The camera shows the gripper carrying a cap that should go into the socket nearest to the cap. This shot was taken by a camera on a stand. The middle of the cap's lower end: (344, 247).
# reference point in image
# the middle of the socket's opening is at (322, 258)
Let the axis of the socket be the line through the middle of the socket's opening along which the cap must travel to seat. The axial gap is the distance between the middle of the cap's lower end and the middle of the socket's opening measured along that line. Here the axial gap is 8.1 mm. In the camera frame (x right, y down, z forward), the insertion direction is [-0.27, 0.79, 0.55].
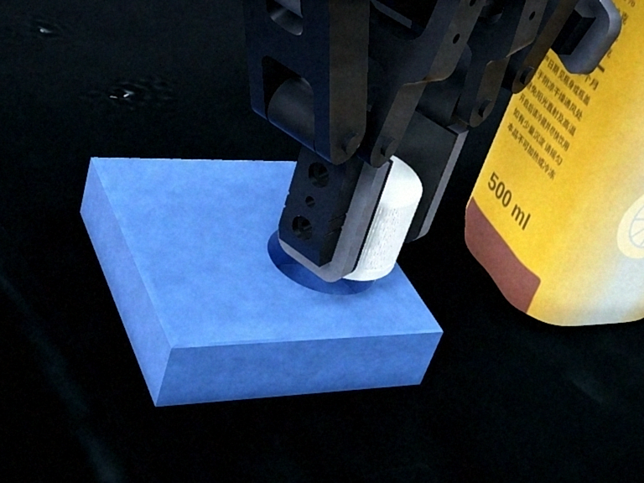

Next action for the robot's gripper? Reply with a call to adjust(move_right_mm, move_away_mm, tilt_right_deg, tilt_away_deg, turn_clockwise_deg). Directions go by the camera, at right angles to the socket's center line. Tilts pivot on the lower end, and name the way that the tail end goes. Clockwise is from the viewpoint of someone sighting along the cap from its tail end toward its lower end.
adjust(-4.6, 3.5, 0, 0, 0)
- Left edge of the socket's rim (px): (269, 238)
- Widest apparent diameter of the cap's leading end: 105 px
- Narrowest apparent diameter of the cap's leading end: 57 px
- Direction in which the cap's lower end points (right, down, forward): [-0.27, 0.79, 0.55]
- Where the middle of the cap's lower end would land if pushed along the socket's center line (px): (335, 270)
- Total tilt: 0°
